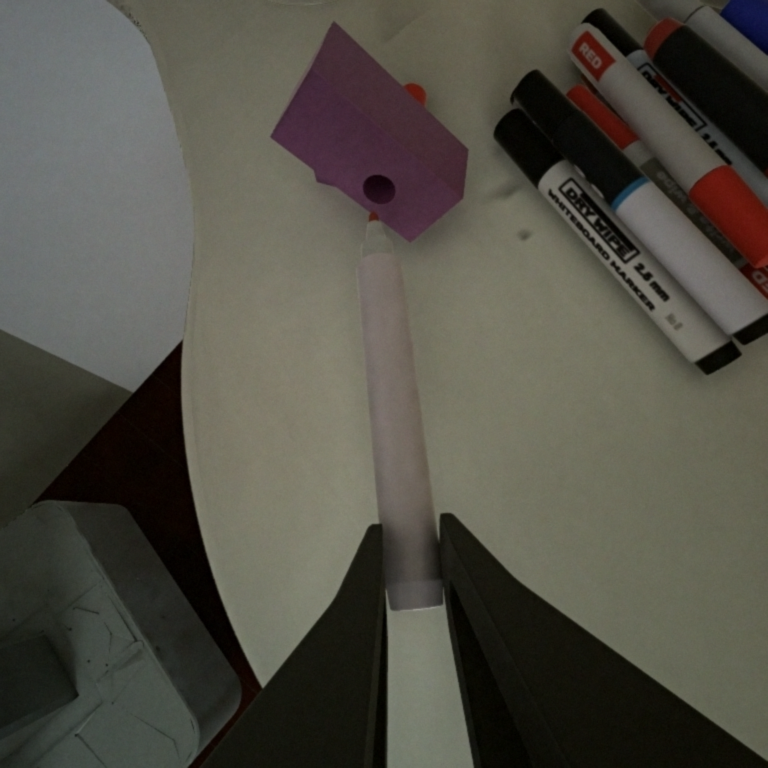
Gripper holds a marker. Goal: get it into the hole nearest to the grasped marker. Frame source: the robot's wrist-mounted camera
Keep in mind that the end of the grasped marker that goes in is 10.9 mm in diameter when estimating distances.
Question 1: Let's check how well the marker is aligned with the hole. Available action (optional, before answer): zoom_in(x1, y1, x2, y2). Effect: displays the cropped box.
zoom_in(250, 120, 460, 330)
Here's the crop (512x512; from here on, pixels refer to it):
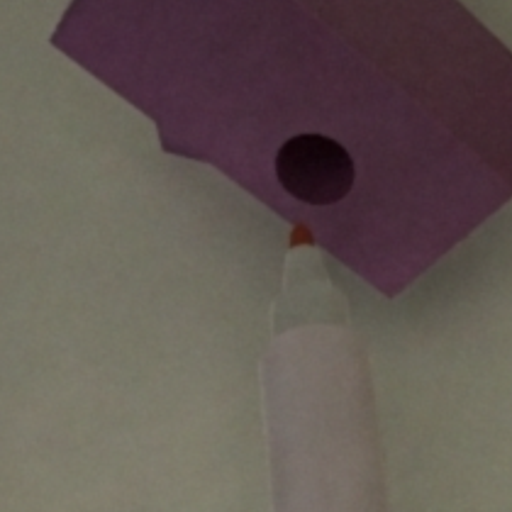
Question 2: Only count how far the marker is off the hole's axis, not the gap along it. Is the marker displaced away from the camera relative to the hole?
No
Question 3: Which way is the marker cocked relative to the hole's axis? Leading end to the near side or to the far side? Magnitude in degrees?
Near side, 4°
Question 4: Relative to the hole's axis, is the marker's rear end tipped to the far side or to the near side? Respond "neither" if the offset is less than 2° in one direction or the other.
Far side
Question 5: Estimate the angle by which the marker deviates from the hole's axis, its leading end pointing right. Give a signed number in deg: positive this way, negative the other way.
-16
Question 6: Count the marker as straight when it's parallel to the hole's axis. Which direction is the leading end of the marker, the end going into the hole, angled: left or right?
left
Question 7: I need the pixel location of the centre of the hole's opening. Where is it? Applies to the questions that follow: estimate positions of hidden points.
(314, 170)
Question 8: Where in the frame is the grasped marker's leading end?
(299, 224)
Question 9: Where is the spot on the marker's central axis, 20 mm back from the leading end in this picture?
(312, 338)
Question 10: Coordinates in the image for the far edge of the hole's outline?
(306, 203)
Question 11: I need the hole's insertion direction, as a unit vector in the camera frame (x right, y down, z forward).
[0.16, -0.85, 0.50]
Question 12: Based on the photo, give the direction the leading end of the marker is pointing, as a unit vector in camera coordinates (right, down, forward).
[-0.09, -0.91, 0.39]
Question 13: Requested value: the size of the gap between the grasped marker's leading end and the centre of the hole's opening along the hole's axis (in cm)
1.31 cm
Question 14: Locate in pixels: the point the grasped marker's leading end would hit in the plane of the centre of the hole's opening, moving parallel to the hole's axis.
(314, 166)
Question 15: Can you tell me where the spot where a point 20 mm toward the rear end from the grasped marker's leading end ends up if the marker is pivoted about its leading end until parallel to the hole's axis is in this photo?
(273, 324)
